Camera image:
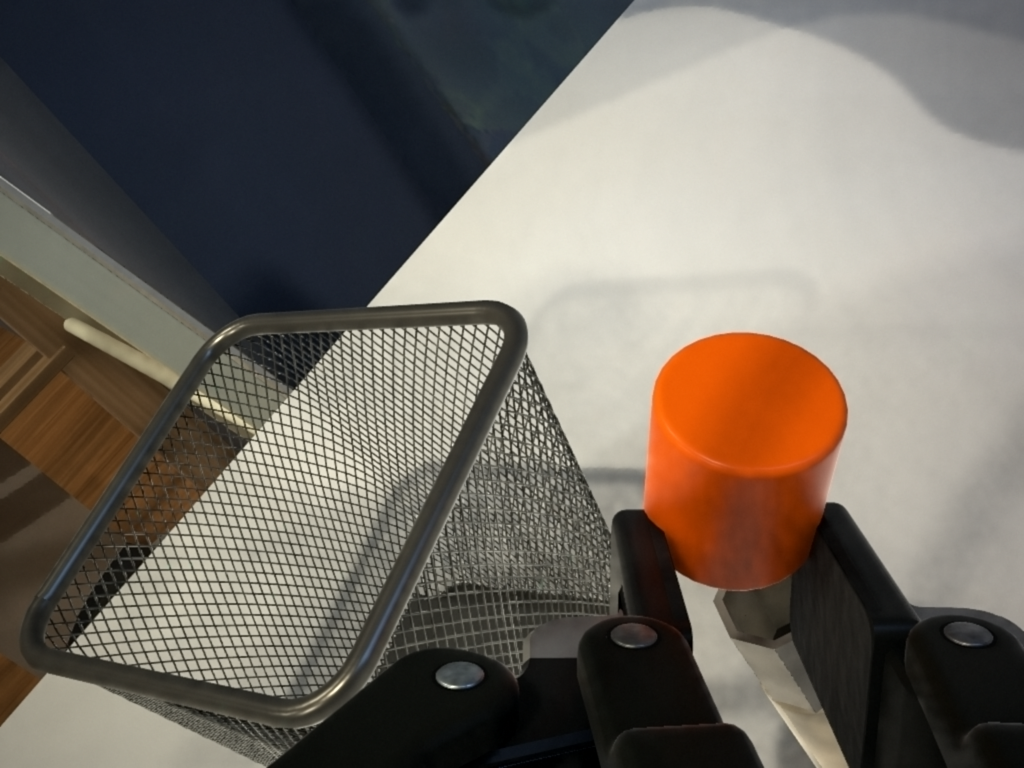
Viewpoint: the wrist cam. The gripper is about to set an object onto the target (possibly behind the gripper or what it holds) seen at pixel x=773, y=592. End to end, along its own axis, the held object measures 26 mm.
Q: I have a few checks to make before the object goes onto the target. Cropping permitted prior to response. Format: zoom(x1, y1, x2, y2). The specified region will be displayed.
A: zoom(550, 330, 900, 680)
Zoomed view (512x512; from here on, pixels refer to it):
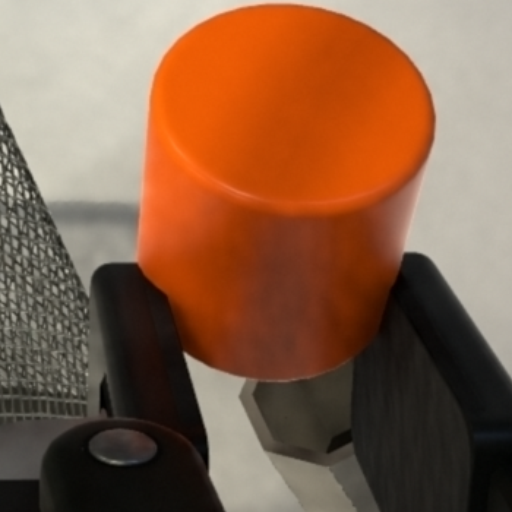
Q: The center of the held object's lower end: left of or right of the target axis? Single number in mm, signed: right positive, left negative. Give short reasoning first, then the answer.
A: Bottom at x=261, y=279, target at x=327, y=383
Gap along the axis ≈ 20.1 mm
Pushed straight on, it lands at x=326, y=384
Its miss has a component of 0.8 px left
Scale that way ≈ 9.59 px/mm
Offset = 0.8 / 9.59 = 0.1 mm
Answer: -0.1
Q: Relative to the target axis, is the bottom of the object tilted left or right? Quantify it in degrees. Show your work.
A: Bottom at x=261, y=279
20 mm back along its center line: x=284, y=146
If it were straight, that would be at x=185, y=156
The difference has a component of 89.1 px right
At about 11.28 px/mm, that's 89.1 / 11.28 = 7.9 mm
Its rear end leans asin(7.9 / 20) = 23° that way, so its bottom points left
Answer: Left, 23°
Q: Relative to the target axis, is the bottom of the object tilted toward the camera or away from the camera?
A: Away
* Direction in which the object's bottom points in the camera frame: [0.03, 0.67, 0.74]
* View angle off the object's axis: 37°
